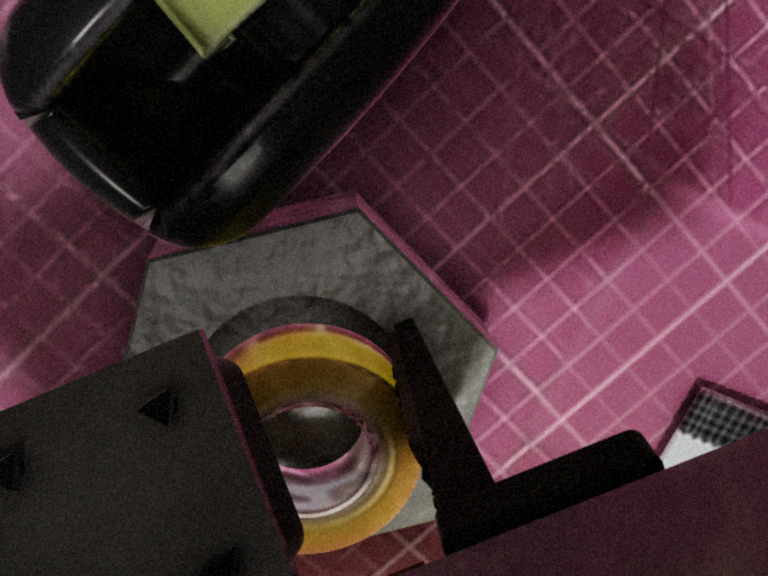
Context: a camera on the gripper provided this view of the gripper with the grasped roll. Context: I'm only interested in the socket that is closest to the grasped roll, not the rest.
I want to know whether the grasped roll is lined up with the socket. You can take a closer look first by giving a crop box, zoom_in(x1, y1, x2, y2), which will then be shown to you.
zoom_in(140, 206, 510, 576)
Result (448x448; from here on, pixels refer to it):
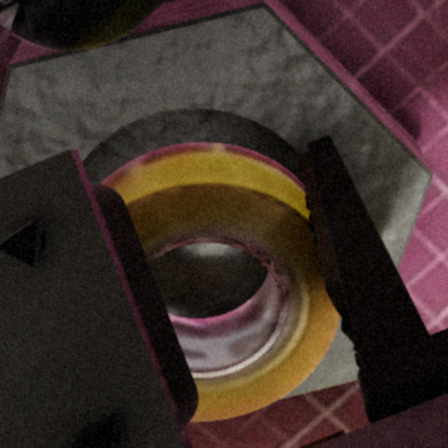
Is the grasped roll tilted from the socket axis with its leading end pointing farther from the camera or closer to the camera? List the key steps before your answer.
If it were straight, the grasped roll would be seen about 27° from end-on
It's seen about 31° from end-on
Its back end leans 31 - 27 = 4° farther from the camera, so its leading end points closer to the camera
Answer: Closer
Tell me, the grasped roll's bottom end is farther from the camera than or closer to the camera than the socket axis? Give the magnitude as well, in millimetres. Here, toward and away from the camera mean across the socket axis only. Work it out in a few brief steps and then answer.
Leading end at (200, 258), socket at (194, 234)
Gap along the axis ≈ 5.3 mm
Pushed straight in, it lands at (200, 244)
Its miss has a component of 10.4 px farther from the camera
Scale that way ≈ 5.09 px/mm
Offset = 10.4 / 5.09 = 2.0 mm
Answer: 2.0 mm farther
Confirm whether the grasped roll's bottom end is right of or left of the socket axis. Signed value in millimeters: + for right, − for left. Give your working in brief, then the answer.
Leading end at (200, 258), socket at (194, 234)
Gap along the axis ≈ 5.3 mm
Pushed straight in, it lands at (200, 244)
Its miss has a component of 5.7 px right
Scale that way ≈ 5.65 px/mm
Offset = 5.7 / 5.65 = 1.0 mm
Answer: 1.0
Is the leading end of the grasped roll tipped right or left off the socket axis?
Left
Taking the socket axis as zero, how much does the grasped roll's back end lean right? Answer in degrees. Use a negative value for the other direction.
2
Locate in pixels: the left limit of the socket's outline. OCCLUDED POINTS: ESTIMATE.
(58, 235)
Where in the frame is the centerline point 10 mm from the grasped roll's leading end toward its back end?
(202, 289)
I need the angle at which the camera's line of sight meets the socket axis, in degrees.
26
